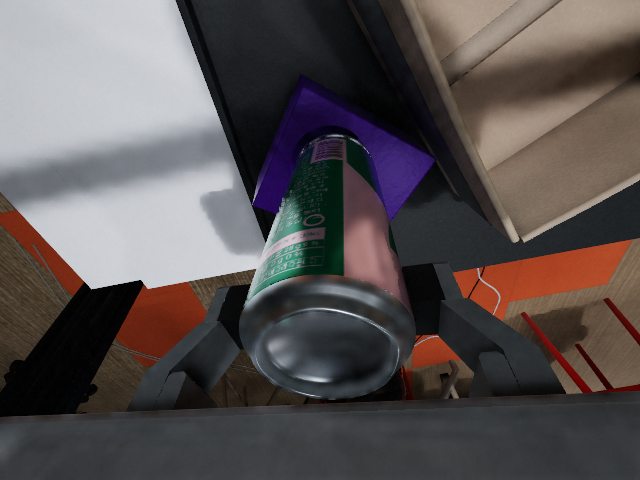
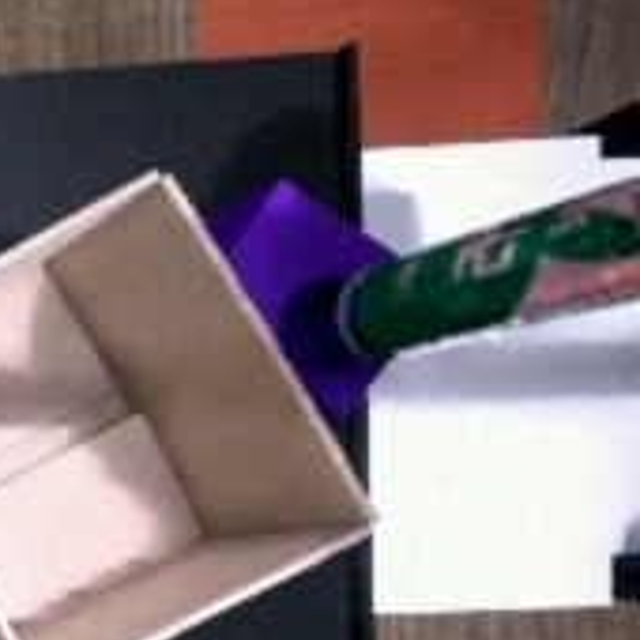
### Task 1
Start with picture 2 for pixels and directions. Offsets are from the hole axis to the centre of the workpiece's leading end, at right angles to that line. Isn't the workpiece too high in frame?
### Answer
No
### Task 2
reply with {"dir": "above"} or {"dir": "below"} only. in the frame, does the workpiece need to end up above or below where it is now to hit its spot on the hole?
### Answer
{"dir": "above"}
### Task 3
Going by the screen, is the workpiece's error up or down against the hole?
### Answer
The error is down on the screen.
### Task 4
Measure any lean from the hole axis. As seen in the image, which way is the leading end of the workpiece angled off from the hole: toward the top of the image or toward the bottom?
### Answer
top
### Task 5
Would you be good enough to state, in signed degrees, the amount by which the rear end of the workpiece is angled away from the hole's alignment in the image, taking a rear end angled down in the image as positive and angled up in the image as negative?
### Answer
+5°
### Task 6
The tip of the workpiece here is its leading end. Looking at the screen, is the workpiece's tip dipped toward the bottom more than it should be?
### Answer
No
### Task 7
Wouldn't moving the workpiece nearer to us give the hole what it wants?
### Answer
No
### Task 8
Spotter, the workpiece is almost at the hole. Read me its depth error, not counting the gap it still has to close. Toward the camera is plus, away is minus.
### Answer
+3 mm
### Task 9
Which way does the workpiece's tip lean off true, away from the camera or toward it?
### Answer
Toward
